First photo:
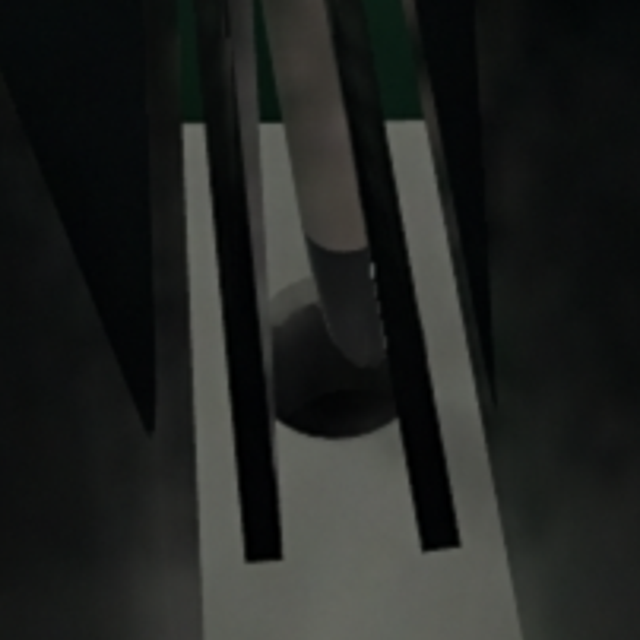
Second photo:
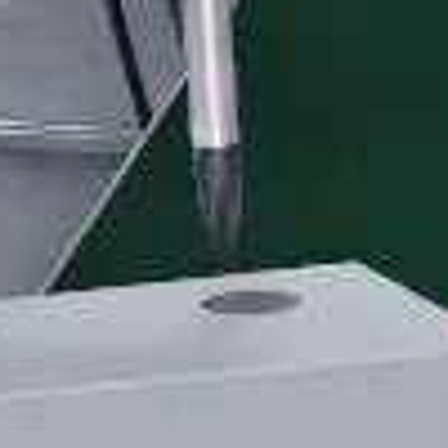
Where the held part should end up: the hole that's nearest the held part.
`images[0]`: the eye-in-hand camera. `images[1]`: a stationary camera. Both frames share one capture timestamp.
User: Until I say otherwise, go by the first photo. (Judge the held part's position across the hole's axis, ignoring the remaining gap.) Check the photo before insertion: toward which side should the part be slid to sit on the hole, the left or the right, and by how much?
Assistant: The left, 1.8 mm
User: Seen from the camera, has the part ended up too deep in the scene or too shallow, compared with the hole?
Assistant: Too shallow
